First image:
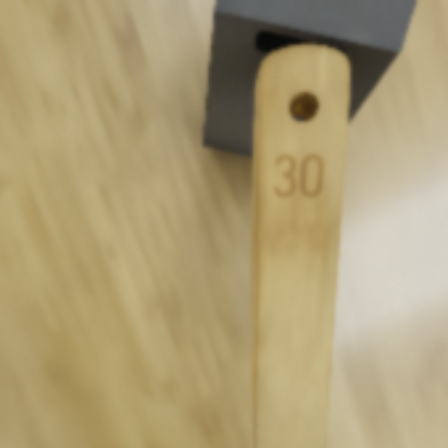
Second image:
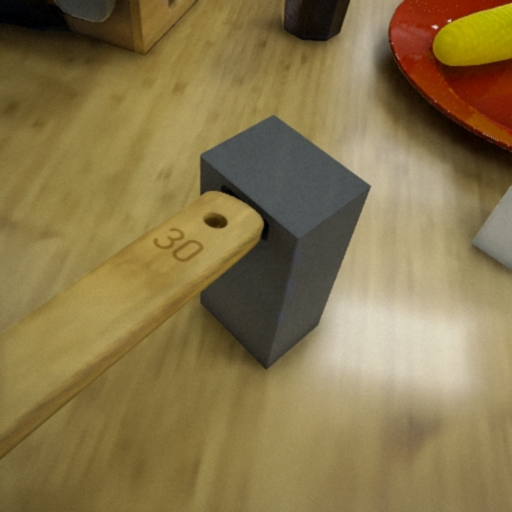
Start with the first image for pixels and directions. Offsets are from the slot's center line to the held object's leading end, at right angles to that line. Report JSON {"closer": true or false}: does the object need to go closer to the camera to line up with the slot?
{"closer": false}

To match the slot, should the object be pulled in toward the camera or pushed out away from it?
Pushed out

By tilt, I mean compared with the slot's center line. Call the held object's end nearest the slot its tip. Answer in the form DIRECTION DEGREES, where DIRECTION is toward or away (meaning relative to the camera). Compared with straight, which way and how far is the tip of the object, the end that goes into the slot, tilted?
away 12

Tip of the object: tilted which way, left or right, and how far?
13° to the left

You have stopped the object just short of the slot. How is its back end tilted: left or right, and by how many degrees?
Right, 13°

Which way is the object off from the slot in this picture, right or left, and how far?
Right, 1.1 mm

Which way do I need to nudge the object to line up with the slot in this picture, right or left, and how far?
Left, 1.1 mm
